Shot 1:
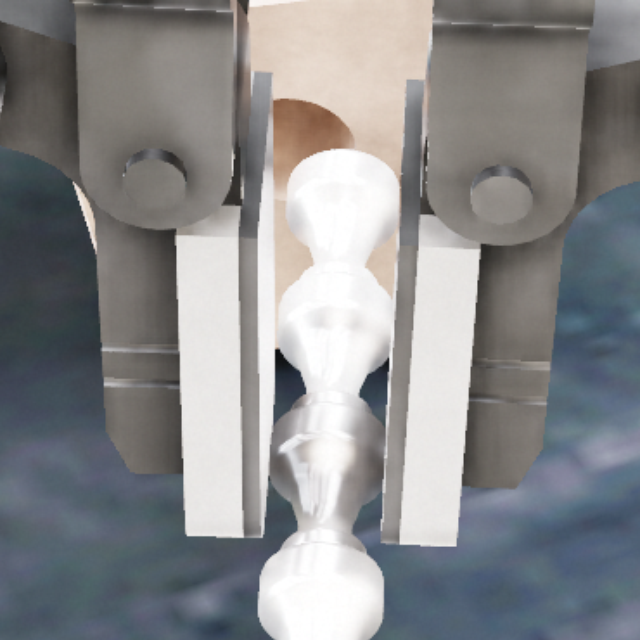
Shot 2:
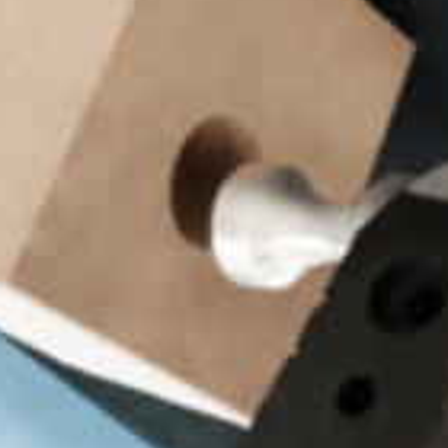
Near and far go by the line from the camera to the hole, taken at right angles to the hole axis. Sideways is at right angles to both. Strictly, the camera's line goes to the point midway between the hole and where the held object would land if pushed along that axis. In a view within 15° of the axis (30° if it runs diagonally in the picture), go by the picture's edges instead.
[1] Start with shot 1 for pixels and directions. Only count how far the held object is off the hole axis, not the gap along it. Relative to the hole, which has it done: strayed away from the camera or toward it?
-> toward

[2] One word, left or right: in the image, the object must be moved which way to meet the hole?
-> left

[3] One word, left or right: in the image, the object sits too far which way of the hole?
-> right

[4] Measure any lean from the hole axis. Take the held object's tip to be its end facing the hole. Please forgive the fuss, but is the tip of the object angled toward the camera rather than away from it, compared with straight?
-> Yes
